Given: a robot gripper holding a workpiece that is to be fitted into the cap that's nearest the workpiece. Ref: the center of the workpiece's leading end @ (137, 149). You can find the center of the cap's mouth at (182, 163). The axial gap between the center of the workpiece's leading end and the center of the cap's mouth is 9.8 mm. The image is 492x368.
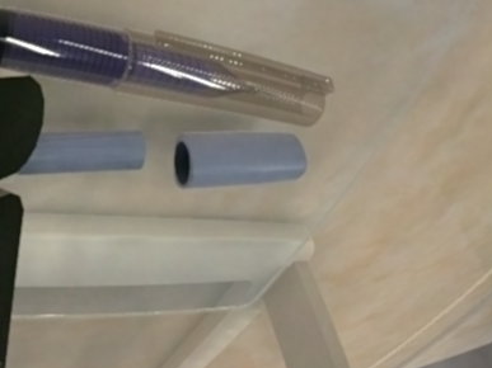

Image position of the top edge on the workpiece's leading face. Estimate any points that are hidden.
(136, 128)
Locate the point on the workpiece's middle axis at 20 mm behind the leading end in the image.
(49, 152)
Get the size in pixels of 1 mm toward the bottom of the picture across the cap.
4.5
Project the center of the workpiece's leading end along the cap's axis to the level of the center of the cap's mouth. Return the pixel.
(178, 148)
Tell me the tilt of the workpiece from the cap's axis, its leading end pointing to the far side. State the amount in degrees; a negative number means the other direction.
7.3
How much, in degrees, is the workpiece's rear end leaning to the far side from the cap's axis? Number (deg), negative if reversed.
-7.3
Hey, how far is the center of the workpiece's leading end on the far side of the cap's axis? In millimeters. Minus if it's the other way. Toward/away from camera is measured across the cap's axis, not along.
1.8
